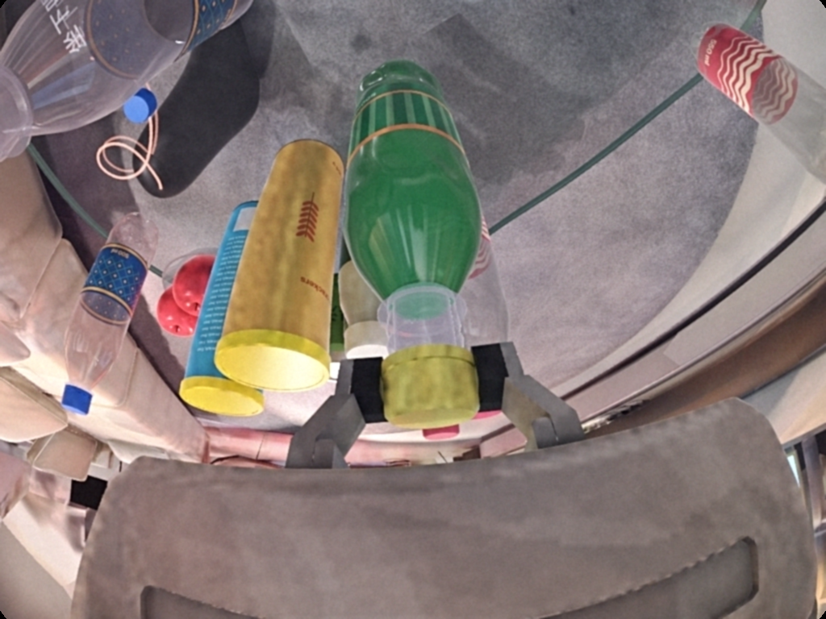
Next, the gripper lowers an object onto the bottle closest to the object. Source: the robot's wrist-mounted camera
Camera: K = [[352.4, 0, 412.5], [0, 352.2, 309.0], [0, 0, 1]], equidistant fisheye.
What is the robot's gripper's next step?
It's lined up and straight, so guide it straight on.
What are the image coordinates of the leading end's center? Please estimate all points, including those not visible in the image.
[427, 363]
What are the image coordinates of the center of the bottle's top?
[426, 358]
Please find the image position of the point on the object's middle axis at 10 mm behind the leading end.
[430, 392]
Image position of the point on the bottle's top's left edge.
[389, 361]
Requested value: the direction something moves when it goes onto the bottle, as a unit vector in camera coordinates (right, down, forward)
[-0.07, -0.84, 0.53]
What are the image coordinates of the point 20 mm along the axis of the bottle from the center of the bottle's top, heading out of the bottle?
[432, 414]
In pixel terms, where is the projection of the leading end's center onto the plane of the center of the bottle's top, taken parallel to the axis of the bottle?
[427, 356]
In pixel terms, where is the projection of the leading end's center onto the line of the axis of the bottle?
[427, 365]
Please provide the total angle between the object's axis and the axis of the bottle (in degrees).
1
